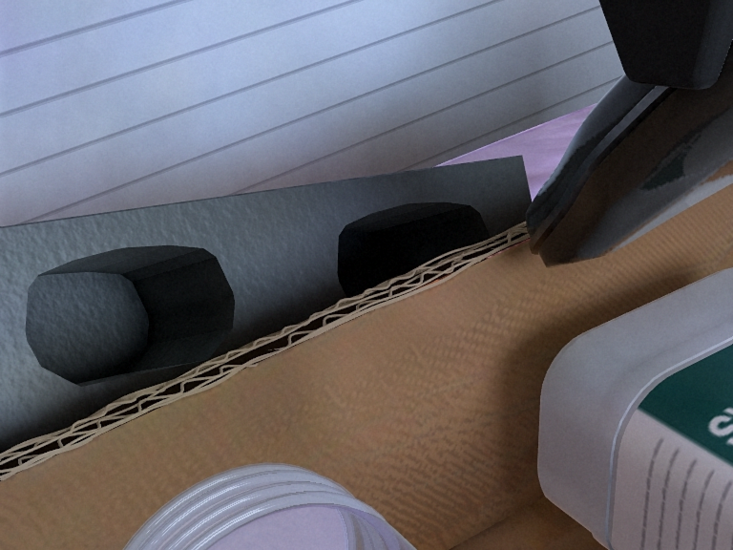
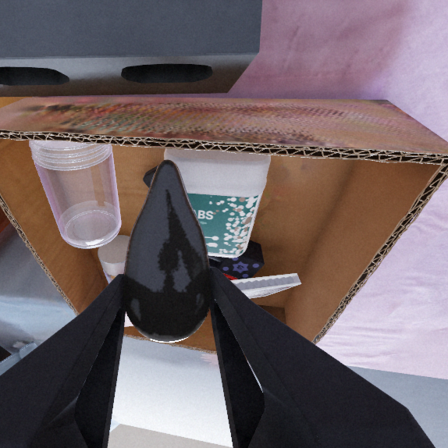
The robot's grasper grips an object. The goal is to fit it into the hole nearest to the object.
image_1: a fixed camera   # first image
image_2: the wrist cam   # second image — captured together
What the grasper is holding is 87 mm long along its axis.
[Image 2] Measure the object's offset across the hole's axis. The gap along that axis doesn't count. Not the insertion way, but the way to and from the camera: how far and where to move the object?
4 mm closer to the camera
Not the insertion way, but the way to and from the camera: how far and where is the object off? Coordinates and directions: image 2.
4 mm too far from the camera
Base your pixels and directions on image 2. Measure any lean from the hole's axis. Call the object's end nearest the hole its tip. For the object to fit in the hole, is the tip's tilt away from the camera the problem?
Yes
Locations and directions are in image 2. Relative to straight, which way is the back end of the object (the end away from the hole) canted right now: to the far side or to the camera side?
Camera side
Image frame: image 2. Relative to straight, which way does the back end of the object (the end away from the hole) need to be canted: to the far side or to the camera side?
Far side
